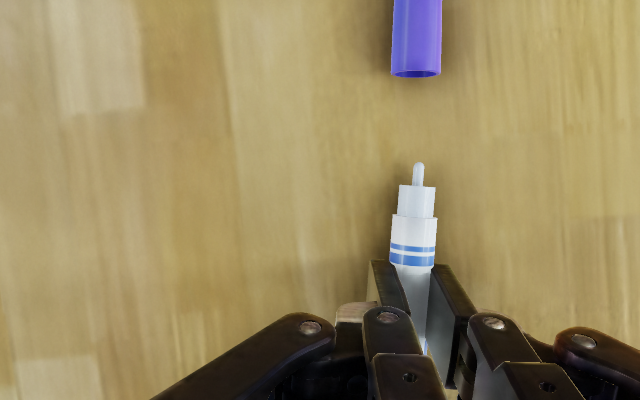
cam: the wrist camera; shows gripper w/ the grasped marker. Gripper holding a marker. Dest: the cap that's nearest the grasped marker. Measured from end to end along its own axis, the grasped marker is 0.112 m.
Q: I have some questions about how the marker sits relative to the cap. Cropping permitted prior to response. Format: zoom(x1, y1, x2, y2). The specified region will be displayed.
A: zoom(230, 0, 530, 300)
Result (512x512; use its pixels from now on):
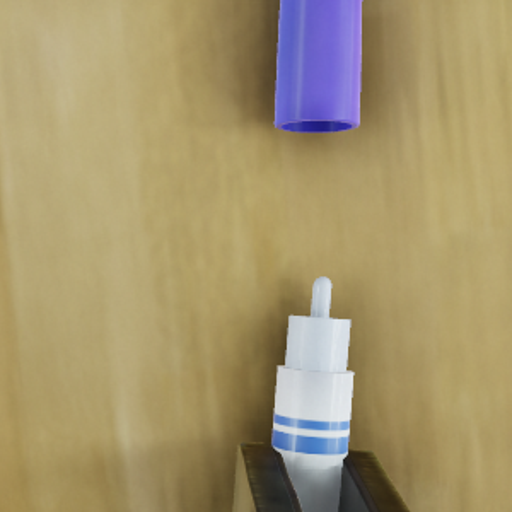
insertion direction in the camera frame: [0.02, -1.00, -0.08]
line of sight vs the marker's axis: 88 deg
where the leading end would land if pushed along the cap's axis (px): (328, 129)
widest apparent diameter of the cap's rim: 71 px
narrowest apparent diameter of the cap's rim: 11 px
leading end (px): (323, 276)
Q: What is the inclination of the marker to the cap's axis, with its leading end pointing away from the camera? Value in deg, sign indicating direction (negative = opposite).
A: 2
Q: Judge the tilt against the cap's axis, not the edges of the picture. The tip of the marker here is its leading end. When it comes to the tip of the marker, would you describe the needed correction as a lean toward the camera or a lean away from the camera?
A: Toward
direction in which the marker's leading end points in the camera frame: [0.07, -1.00, -0.05]
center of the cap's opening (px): (316, 126)
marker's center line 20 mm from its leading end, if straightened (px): (319, 383)
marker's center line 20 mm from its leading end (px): (314, 383)
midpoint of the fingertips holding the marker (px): (302, 491)
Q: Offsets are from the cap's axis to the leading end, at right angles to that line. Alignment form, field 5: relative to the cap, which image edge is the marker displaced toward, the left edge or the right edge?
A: Right edge
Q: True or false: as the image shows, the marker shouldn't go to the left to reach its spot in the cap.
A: False
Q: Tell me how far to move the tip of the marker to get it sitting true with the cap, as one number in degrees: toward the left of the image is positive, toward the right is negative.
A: 3°
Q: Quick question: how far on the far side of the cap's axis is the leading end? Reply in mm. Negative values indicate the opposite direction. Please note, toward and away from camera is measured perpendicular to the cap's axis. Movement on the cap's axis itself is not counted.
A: 4
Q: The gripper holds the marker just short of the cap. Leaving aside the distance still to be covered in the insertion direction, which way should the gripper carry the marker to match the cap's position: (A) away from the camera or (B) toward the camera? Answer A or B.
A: B
